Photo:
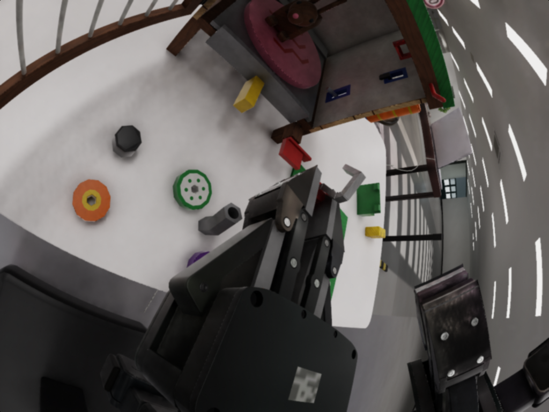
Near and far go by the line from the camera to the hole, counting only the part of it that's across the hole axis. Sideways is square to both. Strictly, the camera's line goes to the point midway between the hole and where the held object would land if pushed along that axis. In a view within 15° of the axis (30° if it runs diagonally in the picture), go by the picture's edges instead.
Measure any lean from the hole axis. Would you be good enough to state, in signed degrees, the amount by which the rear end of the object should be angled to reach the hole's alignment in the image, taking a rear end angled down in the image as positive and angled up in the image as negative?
-10°

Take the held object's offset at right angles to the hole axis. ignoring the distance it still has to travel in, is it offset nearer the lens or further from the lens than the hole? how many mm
further from the lens, 6.8 mm

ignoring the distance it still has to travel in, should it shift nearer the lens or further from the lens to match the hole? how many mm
nearer the lens, 6.8 mm

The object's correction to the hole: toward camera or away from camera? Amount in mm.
Toward camera, 6.8 mm.

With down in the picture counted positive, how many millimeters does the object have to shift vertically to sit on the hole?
-7.5 mm
